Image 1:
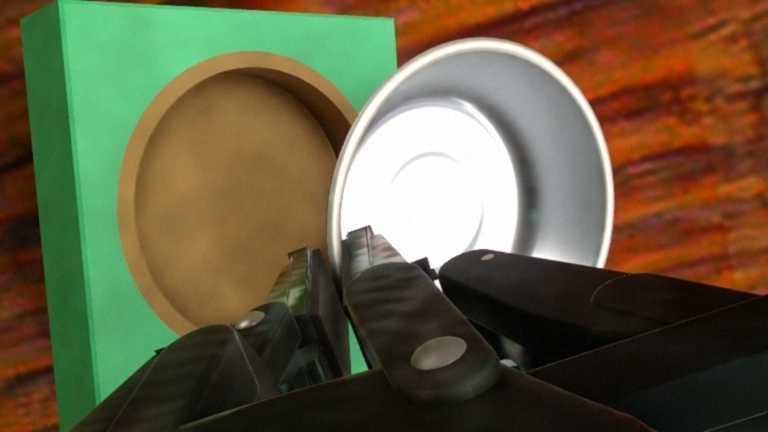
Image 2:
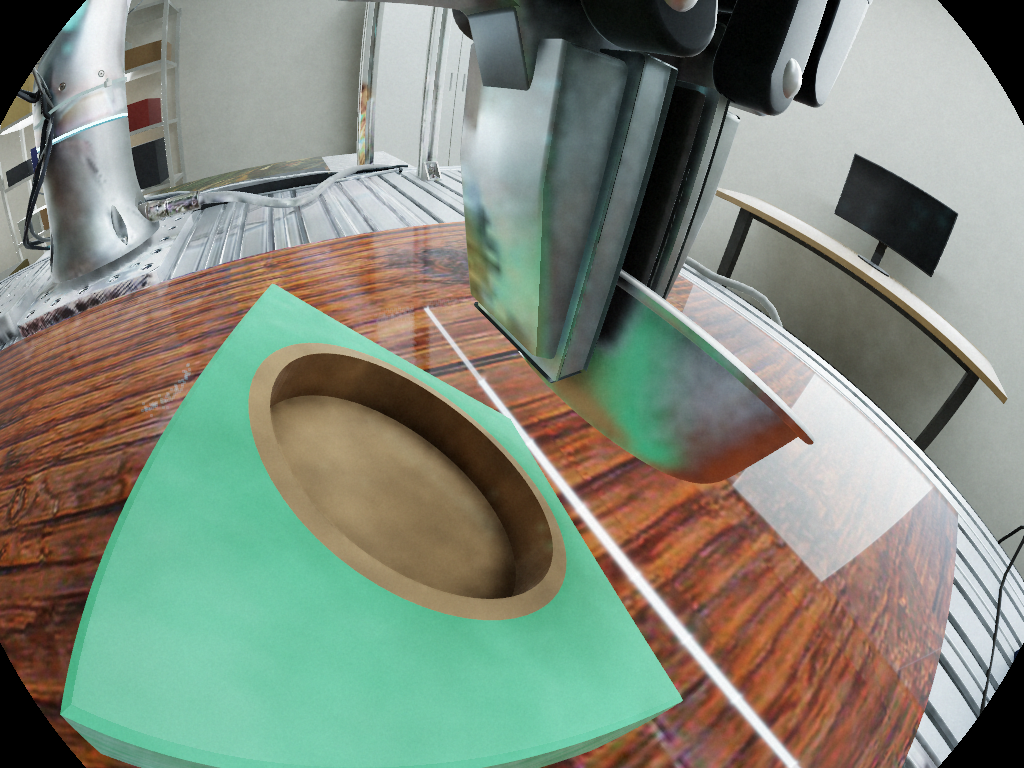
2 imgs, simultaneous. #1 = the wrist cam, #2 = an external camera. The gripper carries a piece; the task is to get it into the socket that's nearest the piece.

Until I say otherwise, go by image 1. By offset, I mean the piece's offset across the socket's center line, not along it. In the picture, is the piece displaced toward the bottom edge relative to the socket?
Yes

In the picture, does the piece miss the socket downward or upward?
It misses downward in the picture.

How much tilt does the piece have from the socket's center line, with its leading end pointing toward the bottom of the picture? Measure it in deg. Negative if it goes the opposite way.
-6

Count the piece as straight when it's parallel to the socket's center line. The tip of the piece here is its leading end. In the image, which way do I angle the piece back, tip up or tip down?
Tip down

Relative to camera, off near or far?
Far

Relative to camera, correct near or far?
Near

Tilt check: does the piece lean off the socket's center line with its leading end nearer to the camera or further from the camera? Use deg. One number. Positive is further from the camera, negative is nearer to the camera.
8
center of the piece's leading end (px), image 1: [430, 208]
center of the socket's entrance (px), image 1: [265, 205]
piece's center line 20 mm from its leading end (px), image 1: [482, 217]
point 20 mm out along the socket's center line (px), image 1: [311, 205]
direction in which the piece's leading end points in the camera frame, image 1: [-0.52, -0.10, 0.85]
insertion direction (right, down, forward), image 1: [-0.63, -0.01, 0.78]
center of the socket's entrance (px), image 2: [426, 456]
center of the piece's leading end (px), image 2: [610, 397]
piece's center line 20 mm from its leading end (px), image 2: [666, 323]
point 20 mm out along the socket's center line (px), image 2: [485, 381]
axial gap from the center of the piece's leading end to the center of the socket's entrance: 3.21 cm
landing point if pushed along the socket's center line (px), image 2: [518, 500]
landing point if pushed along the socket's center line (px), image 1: [348, 208]

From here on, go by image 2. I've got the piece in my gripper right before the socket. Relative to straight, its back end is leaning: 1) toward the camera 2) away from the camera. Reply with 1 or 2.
1

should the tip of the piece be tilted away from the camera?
no

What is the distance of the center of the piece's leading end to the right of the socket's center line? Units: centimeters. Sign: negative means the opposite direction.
2.16

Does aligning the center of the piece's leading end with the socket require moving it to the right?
no
